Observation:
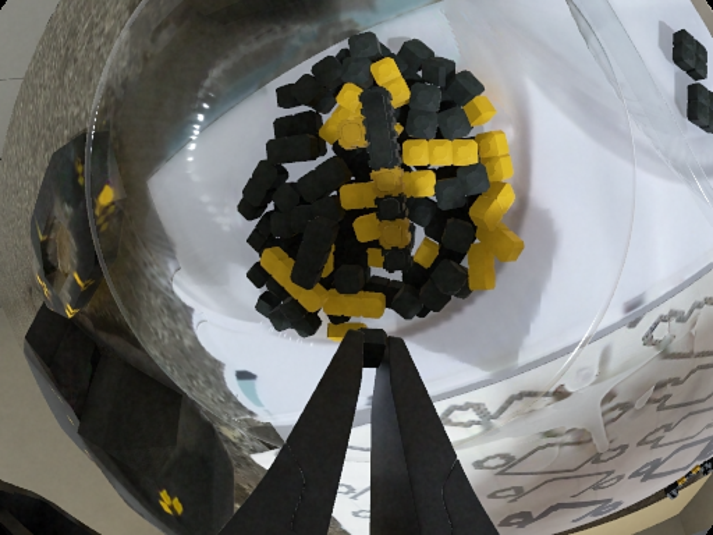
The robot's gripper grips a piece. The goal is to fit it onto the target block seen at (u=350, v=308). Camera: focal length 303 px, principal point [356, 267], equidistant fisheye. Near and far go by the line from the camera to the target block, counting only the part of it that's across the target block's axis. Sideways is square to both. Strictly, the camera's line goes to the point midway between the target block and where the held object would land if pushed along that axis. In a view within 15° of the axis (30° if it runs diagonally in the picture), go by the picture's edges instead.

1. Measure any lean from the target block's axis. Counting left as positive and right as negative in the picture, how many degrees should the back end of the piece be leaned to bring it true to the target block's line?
15°
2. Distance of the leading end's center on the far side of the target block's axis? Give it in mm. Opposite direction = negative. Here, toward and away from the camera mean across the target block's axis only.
-5.3
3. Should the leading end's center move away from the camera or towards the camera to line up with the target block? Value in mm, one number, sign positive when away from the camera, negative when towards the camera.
+5.3
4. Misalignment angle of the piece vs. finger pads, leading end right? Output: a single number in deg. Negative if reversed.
0
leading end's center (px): [369, 340]
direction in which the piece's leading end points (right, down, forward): [0.01, -0.41, 0.91]
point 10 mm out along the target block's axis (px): [341, 323]
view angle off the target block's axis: 32°
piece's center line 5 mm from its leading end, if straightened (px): [365, 351]
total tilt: 15°
